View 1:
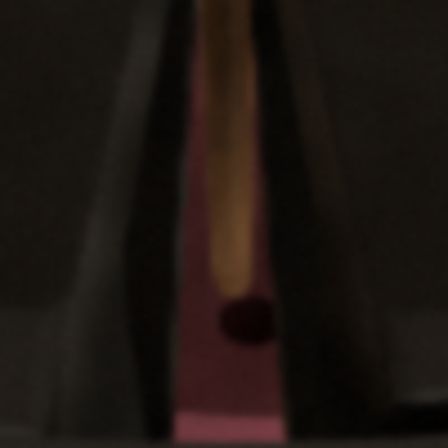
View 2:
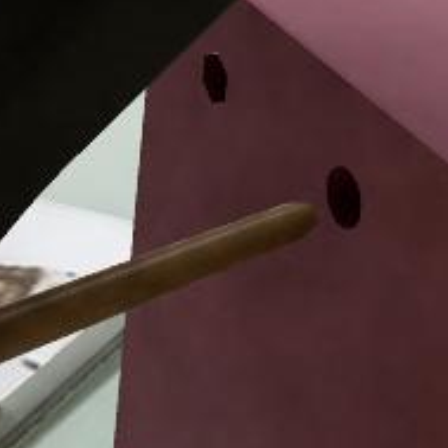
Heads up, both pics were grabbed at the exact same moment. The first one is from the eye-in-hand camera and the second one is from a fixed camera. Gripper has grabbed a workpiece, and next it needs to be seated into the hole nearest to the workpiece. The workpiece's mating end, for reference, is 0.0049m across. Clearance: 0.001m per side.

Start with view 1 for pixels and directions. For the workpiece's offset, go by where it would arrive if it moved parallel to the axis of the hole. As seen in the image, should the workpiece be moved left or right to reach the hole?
Right

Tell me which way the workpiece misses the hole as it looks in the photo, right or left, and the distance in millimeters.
Left, 1.8 millimeters

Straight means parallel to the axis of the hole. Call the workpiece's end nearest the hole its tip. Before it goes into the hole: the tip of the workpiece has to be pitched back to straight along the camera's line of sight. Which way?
Away from the lens

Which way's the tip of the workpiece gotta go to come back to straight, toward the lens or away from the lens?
Away
